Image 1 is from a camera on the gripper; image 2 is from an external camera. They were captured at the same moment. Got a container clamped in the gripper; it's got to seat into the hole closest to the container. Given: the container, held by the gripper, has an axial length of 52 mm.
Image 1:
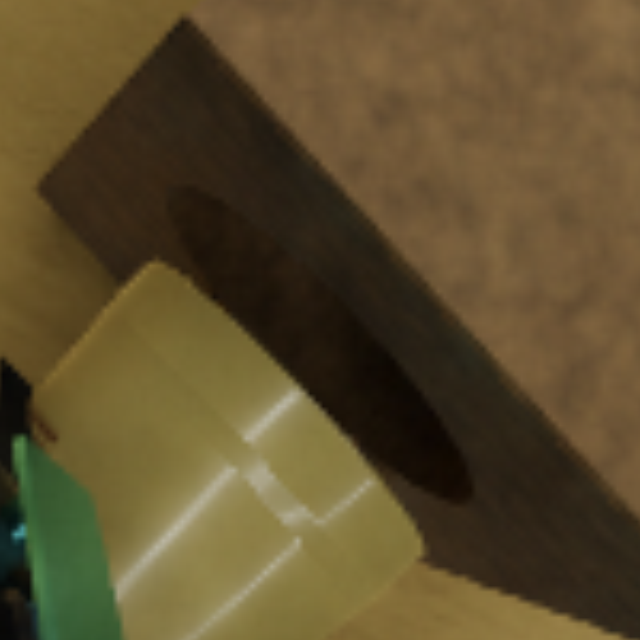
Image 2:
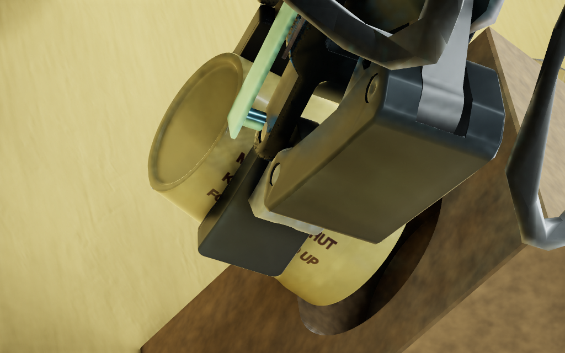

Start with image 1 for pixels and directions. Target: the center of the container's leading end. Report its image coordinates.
[283, 404]
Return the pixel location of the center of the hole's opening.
[311, 344]
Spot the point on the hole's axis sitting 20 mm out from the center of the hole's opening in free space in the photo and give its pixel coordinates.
[190, 464]
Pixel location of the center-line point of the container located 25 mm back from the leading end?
[123, 562]
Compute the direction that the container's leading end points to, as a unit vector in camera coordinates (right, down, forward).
[0.72, -0.65, 0.24]
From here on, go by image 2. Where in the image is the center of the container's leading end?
[357, 221]
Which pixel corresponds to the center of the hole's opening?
[367, 242]
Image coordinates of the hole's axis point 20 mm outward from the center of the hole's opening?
[309, 203]
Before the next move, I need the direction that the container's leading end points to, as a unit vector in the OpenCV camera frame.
[0.78, 0.45, 0.44]
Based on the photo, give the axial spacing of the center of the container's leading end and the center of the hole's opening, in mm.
8.0 mm
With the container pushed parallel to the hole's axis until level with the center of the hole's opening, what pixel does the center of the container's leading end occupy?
[380, 236]
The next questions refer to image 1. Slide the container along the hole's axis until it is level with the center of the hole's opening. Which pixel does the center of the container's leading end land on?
[331, 355]
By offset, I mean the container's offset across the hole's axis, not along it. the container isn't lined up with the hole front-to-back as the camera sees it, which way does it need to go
back, away from the camera
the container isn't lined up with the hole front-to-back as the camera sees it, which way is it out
forward, toward the camera
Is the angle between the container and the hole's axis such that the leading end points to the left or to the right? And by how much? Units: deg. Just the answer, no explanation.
0°
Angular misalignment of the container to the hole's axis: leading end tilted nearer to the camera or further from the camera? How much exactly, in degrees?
nearer, 3°
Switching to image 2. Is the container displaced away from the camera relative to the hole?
No
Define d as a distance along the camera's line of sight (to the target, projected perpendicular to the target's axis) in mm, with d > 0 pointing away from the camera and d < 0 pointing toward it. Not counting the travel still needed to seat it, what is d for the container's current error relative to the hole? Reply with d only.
-3.6
